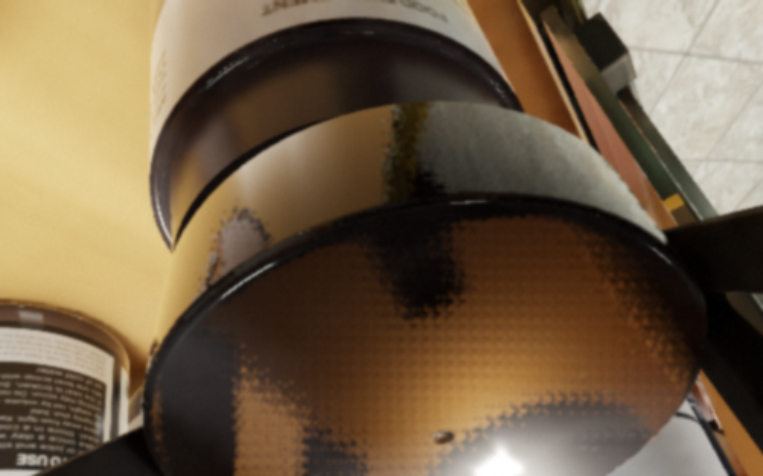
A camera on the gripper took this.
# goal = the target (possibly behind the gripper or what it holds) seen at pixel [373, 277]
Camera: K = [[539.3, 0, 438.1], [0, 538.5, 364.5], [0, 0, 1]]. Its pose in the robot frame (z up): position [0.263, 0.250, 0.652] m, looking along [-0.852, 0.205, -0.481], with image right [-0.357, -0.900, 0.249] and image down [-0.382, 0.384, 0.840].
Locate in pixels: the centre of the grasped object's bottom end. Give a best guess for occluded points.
x=420, y=334
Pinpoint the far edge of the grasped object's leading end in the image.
x=445, y=449
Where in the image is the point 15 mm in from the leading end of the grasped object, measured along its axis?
x=433, y=393
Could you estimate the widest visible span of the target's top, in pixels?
375
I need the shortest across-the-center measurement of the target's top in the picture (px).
256
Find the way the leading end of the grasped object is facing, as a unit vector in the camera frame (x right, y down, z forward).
[-0.18, -0.75, 0.63]
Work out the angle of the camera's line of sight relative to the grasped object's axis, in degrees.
47
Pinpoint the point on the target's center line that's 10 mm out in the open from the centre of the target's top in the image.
x=382, y=311
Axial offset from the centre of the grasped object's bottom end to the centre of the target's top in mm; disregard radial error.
23 mm
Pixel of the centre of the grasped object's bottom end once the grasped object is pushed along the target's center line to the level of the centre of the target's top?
x=396, y=251
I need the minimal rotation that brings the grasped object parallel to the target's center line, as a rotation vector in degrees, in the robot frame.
[0, -11, 0]
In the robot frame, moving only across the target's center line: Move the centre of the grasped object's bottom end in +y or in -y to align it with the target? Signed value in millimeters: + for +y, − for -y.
8
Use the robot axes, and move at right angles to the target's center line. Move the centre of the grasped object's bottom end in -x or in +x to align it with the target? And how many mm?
4 mm -x
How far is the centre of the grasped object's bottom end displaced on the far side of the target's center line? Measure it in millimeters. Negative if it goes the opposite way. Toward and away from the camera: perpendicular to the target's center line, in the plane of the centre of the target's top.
-7
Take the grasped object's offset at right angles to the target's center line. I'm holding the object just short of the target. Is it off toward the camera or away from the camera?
It's off toward the camera.
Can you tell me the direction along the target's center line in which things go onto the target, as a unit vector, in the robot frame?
[0.00, 0.00, -1.00]
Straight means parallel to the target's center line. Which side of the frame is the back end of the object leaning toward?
Left
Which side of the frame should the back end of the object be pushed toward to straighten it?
Right
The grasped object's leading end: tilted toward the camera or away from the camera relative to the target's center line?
away
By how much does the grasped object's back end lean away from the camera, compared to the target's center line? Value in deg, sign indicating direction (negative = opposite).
-10
